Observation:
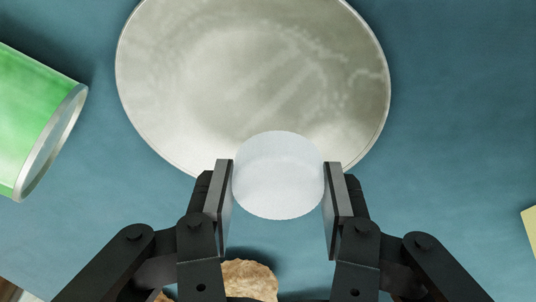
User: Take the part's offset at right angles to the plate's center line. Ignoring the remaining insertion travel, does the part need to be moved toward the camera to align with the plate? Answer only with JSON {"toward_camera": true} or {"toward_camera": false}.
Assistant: {"toward_camera": true}

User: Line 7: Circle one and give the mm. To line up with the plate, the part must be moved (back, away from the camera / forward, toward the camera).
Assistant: Forward, toward the camera, 6.4 mm

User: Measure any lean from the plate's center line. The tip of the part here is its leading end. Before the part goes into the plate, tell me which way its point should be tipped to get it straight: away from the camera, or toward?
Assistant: Toward

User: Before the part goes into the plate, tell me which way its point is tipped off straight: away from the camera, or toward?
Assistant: Away

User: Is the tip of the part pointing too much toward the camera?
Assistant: No

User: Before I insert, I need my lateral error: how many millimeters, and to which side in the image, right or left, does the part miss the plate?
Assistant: 18.0 mm, right

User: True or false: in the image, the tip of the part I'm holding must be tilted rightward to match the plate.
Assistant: True

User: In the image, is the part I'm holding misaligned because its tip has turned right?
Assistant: No

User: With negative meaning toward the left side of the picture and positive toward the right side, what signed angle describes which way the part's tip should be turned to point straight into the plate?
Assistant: +3°
